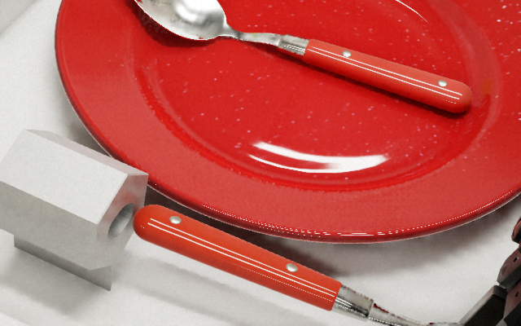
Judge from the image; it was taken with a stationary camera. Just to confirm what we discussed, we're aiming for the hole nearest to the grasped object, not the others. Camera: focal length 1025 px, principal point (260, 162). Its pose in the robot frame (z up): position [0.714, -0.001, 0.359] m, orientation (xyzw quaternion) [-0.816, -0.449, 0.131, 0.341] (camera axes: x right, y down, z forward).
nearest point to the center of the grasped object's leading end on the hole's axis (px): (121, 221)
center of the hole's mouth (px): (120, 221)

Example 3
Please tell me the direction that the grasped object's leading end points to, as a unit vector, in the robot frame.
[-0.82, -0.58, 0.06]
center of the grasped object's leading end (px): (134, 215)
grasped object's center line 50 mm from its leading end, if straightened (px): (245, 264)

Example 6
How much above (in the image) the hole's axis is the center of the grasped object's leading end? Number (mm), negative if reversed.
4.3

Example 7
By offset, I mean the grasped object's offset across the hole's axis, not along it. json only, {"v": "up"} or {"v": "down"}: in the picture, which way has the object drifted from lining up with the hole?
{"v": "up"}
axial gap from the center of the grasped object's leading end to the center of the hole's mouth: 0.4 mm

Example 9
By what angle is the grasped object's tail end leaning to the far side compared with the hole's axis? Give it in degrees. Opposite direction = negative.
6

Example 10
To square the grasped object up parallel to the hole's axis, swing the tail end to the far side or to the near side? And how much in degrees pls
near side, 6°
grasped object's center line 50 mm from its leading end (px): (248, 261)

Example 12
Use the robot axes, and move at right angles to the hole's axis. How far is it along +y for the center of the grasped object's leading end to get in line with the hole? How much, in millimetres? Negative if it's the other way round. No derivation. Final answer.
-8.6

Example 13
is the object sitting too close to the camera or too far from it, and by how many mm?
too far from the camera, 11.2 mm

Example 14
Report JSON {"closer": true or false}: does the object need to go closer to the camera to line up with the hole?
{"closer": true}

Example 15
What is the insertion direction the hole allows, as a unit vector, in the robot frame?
[-0.87, -0.50, 0.00]
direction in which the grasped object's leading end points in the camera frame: [-0.93, -0.36, 0.12]
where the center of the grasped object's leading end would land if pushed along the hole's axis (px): (133, 215)

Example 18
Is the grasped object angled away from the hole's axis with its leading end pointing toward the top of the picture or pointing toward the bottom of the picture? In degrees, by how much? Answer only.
down, 2°
